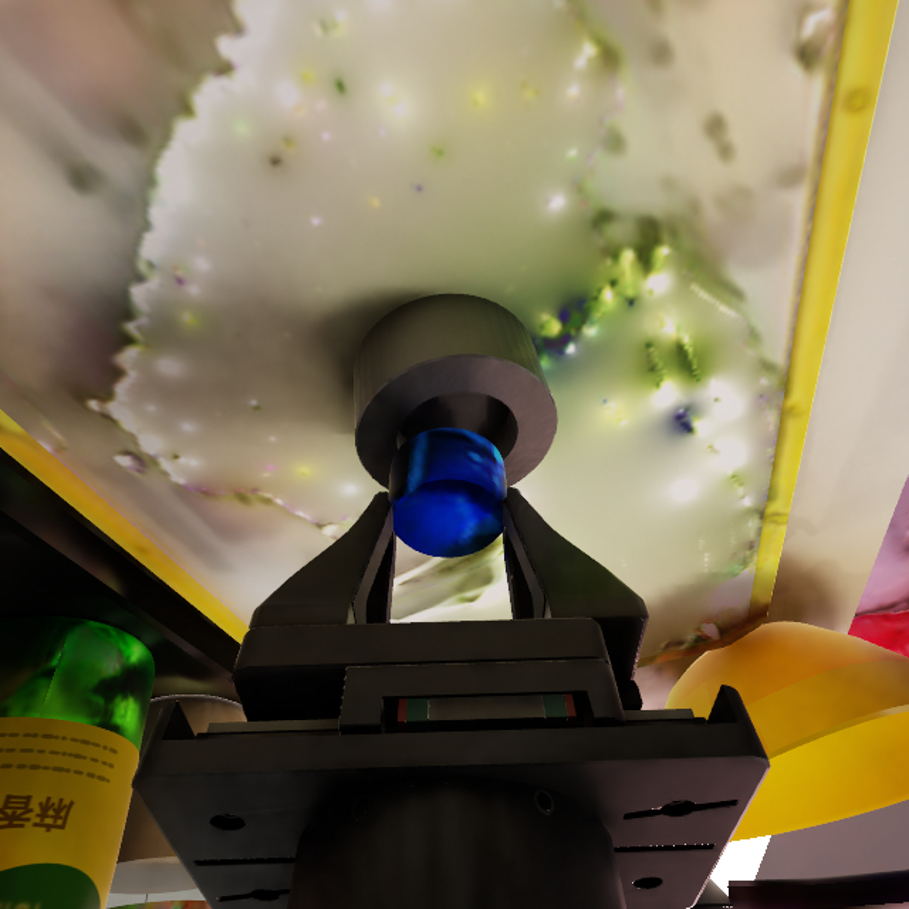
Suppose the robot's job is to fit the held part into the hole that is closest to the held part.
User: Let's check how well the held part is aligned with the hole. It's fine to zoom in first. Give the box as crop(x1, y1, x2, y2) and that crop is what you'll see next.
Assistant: crop(320, 360, 590, 630)
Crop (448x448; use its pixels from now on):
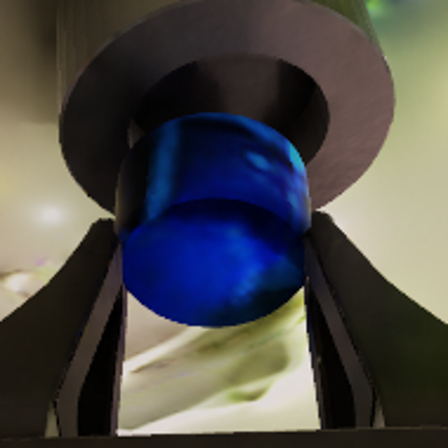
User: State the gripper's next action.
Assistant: Tilt the held part's back end 5° right and 7° to the far side, pivoting on its leading end. Move the held part 5 mm right and 9 mm to the near side. Then slide it straight in.
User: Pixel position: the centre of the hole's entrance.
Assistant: [229, 131]
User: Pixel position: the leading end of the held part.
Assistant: [212, 187]
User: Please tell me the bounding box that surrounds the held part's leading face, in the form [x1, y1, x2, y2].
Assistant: [118, 112, 307, 254]
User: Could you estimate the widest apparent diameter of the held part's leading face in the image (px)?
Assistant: 189 px
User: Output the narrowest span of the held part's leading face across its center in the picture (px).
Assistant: 141 px
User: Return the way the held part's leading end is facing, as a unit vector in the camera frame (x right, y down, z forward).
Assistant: [-0.02, -0.64, 0.77]
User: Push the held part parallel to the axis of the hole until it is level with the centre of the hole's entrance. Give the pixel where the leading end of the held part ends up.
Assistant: [209, 167]
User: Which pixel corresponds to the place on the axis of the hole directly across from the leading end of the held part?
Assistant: [233, 151]
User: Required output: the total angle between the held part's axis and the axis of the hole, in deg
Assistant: 8°
